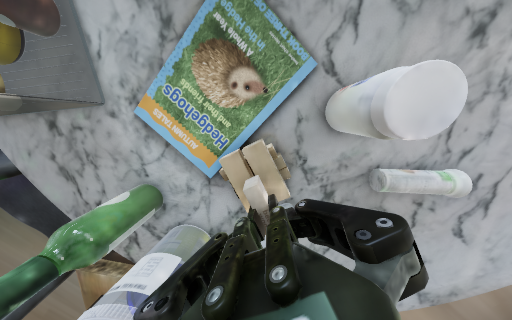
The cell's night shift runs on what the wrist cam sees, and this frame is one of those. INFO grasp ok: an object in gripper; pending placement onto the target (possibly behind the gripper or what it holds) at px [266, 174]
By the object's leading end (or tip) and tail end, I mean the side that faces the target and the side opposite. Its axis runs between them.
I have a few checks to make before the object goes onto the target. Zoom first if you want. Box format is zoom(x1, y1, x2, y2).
zoom(180, 100, 380, 300)
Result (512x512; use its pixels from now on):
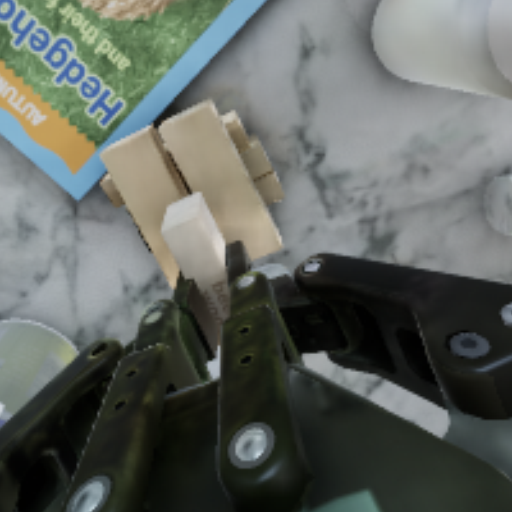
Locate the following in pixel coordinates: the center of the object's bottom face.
(220, 274)
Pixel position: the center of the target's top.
(222, 190)
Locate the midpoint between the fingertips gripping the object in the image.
(220, 272)
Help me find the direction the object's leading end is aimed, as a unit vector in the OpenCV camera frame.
[0.05, -0.21, 0.98]
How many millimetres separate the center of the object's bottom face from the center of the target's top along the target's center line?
Hard to tell from this far: about 8 to 26 mm. A closer look would settle it.
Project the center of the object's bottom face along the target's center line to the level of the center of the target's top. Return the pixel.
(220, 253)
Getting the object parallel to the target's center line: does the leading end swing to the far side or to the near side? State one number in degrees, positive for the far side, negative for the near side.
-3
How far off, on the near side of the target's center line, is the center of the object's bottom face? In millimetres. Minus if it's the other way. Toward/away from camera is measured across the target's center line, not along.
-31.3
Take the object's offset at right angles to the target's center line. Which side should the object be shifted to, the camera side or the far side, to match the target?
The camera side, 31.3 mm.
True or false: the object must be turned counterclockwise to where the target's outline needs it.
True
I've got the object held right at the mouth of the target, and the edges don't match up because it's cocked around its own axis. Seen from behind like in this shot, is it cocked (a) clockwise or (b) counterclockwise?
a
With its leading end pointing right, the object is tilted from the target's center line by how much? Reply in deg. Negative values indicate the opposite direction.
-1
